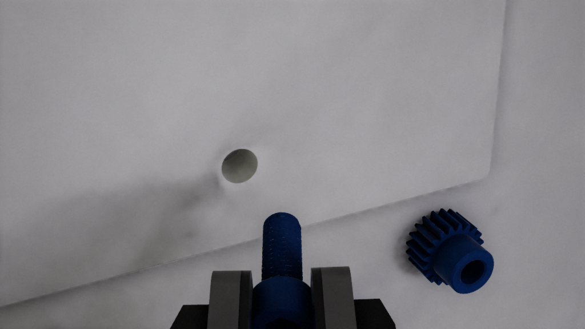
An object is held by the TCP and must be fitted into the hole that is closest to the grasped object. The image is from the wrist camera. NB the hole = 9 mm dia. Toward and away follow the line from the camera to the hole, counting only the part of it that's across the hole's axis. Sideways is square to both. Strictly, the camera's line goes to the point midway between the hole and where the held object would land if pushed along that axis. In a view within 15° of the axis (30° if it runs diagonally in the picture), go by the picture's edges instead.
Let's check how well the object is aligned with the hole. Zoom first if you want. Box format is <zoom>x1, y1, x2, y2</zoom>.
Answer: <zoom>160, 89, 400, 329</zoom>
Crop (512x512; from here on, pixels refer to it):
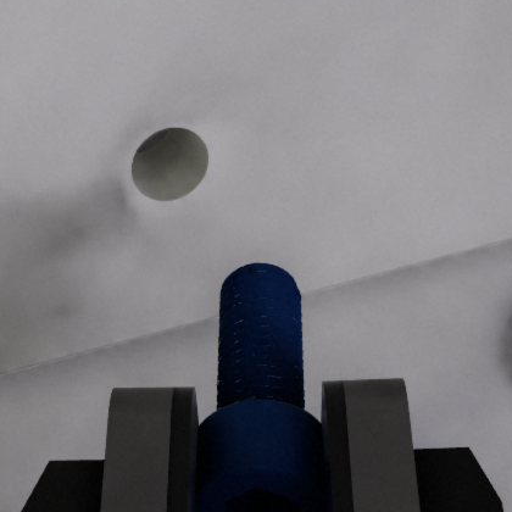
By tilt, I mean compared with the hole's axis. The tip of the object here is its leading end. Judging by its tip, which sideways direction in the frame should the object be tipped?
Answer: Left
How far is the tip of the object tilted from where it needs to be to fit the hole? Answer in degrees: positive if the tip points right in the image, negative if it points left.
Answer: +23.7°
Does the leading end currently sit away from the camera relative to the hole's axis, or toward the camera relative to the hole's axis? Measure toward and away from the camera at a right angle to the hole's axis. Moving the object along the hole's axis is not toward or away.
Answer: away
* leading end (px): (260, 293)
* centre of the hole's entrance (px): (170, 165)
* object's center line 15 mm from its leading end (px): (260, 405)
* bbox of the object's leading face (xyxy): [220, 262, 300, 322]
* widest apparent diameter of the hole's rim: 80 px
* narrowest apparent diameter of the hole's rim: 67 px
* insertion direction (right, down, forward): [-0.38, -0.41, 0.83]
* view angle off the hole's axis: 31.1°
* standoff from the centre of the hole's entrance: 27.2 mm
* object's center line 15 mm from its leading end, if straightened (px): (321, 374)
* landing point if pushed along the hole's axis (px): (173, 177)
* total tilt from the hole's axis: 23.8°
